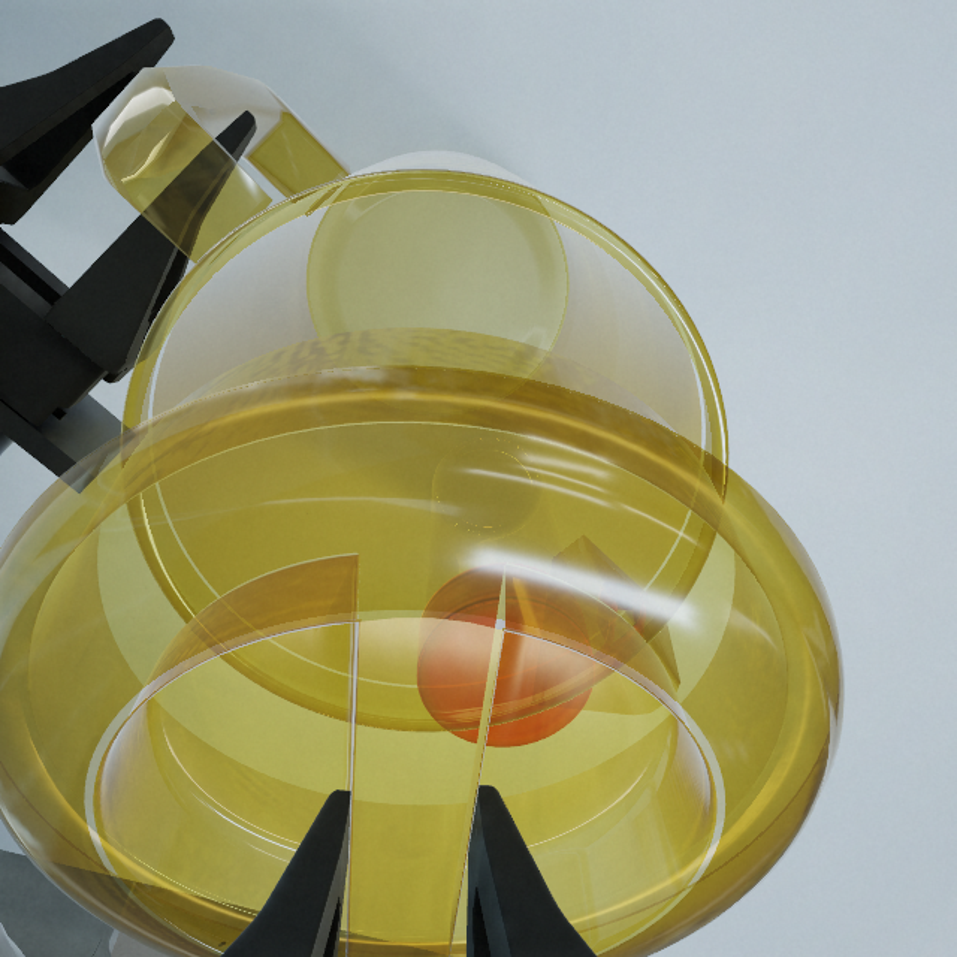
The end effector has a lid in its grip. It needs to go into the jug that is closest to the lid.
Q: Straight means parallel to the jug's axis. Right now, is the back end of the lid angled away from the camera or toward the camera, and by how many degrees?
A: Away from the camera, 11 degrees
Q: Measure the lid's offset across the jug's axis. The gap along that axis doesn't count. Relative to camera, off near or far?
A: Far
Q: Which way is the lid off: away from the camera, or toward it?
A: away
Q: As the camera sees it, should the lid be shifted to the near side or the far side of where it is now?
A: the near side
